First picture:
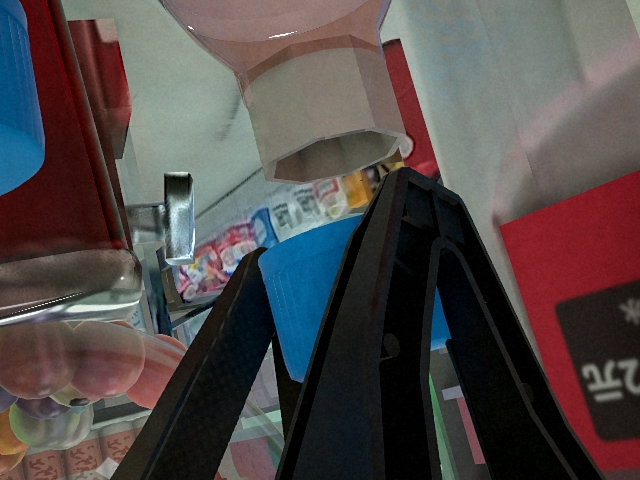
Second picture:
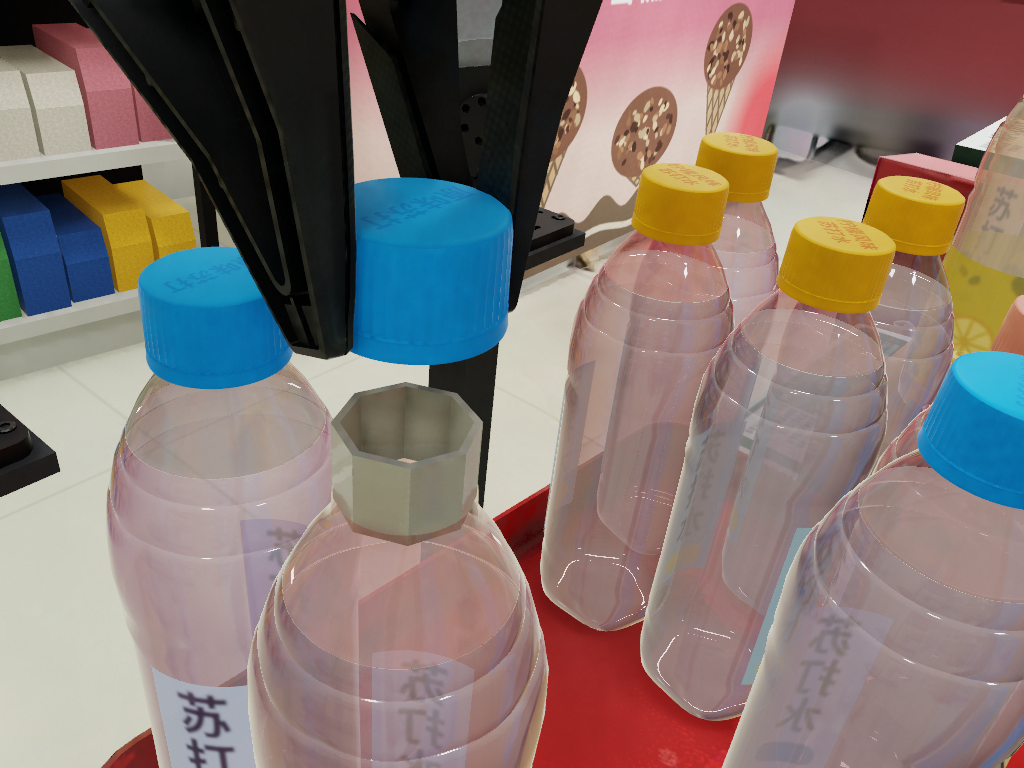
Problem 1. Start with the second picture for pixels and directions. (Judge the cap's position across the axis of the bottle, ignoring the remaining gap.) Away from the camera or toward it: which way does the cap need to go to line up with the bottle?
toward
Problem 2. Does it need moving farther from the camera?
No.
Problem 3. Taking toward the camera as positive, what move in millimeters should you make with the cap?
8 mm
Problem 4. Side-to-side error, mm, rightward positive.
1 mm
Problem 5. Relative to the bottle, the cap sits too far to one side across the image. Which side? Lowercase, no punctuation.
right
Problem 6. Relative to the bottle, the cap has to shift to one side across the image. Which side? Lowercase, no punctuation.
left
